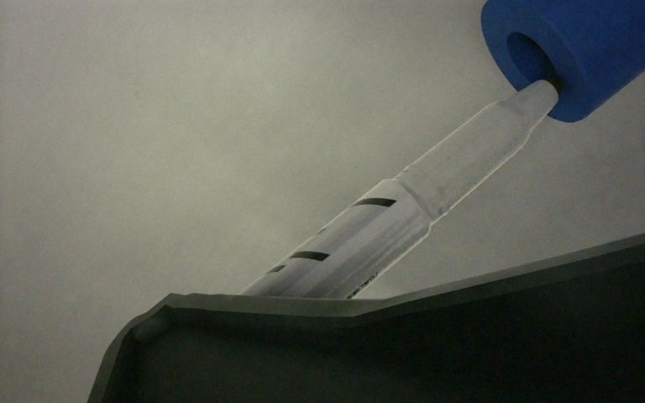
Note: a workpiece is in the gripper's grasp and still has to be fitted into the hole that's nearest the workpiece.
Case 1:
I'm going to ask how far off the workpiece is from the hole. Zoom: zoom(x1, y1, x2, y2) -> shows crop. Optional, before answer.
zoom(345, 0, 645, 300)
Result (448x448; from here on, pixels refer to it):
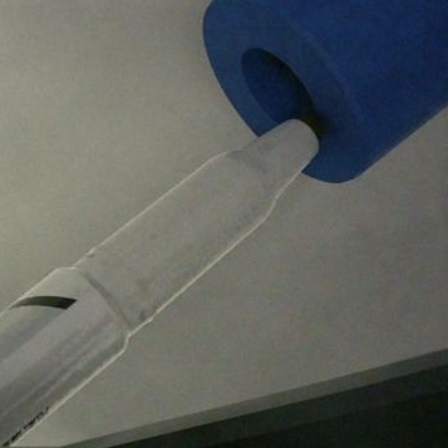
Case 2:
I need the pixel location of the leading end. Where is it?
(318,123)
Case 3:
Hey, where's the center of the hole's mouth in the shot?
(278,92)
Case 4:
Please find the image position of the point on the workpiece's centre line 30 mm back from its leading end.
(103,298)
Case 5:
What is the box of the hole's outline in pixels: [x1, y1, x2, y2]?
[241, 47, 317, 136]
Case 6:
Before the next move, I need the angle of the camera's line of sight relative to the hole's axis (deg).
65.4 deg
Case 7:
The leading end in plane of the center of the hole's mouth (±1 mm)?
yes
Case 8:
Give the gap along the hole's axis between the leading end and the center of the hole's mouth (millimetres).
0.1 mm
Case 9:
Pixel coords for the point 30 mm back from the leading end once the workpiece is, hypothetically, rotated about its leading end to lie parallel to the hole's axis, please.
(90,301)
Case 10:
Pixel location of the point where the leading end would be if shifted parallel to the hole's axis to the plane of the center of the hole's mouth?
(319,122)
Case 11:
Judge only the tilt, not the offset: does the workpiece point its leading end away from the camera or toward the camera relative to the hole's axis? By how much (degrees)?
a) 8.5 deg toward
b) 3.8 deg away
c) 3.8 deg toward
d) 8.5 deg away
d
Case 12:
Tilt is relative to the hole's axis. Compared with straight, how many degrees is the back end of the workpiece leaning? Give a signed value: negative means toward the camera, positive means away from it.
-8.5°
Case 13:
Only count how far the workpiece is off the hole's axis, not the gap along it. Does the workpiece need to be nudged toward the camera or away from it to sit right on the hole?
Away from it
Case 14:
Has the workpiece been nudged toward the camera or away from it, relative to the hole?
Toward it
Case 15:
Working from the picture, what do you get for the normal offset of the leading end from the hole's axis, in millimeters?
6.0 mm
